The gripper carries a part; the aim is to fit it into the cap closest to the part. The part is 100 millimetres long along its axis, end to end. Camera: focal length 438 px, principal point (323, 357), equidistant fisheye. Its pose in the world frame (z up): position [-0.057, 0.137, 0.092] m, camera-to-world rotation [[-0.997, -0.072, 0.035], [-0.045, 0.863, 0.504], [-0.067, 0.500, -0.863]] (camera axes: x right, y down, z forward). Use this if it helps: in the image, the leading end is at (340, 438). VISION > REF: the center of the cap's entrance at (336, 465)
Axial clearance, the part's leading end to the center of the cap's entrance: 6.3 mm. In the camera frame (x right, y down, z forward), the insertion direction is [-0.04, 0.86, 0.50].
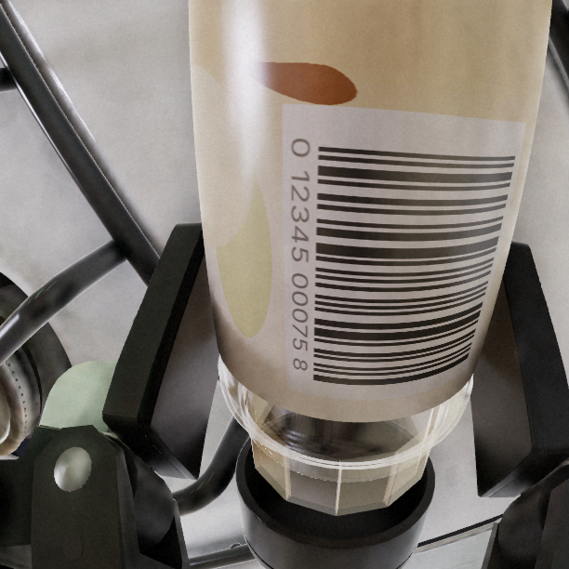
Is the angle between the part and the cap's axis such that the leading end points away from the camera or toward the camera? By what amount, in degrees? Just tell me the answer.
Away, 9°
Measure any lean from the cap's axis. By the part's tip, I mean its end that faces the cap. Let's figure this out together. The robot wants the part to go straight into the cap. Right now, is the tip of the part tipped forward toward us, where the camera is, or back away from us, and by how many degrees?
Back away from us, 9 degrees.
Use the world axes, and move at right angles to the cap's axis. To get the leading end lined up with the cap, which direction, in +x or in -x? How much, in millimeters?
0 mm
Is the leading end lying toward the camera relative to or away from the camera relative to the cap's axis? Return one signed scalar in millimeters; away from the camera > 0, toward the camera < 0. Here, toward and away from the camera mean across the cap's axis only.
+2
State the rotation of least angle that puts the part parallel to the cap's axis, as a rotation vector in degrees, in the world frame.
[9, 0, 0]
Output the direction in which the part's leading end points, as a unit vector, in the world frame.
[-0.01, 0.99, -0.15]
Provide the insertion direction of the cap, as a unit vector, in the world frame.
[0.00, 1.00, 0.00]
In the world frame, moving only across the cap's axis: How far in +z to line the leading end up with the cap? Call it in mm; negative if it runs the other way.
+2
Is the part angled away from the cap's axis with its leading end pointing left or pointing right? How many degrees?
0°
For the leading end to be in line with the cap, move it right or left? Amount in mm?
0 mm
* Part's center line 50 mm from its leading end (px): (358, 206)
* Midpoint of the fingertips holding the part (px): (353, 258)
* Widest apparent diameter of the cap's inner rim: 184 px
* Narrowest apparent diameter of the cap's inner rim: 129 px
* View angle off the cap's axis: 46°
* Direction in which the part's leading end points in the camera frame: [-0.03, 0.78, 0.63]
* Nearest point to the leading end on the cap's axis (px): (338, 443)
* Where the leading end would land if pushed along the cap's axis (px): (338, 459)
